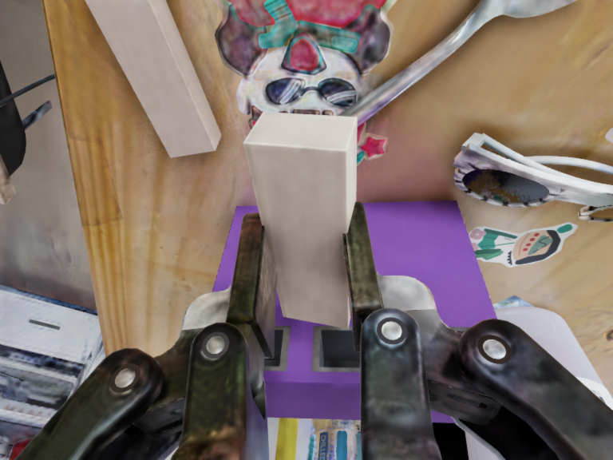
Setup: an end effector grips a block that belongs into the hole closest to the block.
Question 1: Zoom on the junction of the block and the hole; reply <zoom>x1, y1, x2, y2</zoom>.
<zoom>160, 80, 540, 460</zoom>
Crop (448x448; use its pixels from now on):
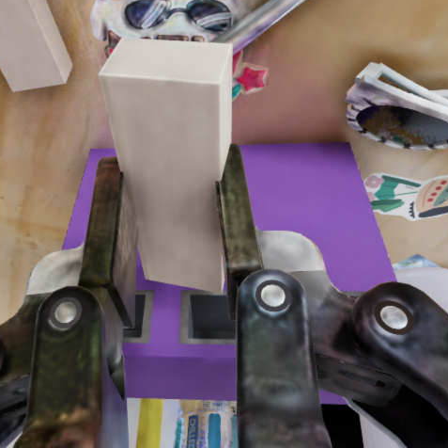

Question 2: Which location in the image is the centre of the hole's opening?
(226,316)

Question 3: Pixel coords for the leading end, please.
(188,266)

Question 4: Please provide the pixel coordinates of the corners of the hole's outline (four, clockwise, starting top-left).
(189,294), (262,295), (266,339), (187,338)

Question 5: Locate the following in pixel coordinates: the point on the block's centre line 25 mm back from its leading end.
(182,216)

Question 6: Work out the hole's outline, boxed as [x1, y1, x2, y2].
[187, 294, 266, 339]

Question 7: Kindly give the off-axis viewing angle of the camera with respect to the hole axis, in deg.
28.4

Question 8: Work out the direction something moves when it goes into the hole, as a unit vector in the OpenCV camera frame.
[0.08, 0.71, 0.70]

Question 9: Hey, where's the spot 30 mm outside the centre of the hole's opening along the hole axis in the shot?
(226,267)

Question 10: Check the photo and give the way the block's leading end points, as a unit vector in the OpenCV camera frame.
[0.08, 0.70, 0.71]

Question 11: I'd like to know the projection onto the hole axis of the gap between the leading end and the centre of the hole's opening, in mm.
26.3

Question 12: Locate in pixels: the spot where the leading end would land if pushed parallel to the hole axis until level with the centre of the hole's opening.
(192,308)

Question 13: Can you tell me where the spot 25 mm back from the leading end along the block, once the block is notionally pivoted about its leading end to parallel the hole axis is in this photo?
(182,215)

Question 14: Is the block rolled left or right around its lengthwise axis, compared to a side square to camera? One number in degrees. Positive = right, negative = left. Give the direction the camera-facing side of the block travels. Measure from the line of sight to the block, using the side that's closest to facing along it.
-18.3

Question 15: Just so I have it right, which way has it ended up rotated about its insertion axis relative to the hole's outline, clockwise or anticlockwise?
Clockwise

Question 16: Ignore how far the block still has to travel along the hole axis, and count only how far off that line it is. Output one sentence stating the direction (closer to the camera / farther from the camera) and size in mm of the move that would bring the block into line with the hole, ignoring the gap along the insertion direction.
Move it 3.4 mm closer to the camera.

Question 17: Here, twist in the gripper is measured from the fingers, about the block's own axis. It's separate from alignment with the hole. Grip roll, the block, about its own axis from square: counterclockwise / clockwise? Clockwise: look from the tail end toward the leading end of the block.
Clockwise

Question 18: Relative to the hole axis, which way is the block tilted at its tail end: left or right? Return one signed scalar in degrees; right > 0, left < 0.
0.1

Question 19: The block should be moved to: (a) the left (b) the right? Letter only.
b

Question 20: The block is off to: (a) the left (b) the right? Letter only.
a

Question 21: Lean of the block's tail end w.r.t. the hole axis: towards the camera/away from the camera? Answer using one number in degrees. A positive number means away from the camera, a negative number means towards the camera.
-1.0

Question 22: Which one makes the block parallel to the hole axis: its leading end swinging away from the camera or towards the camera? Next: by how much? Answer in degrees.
1.0 deg towards

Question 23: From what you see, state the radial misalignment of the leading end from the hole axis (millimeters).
12.3
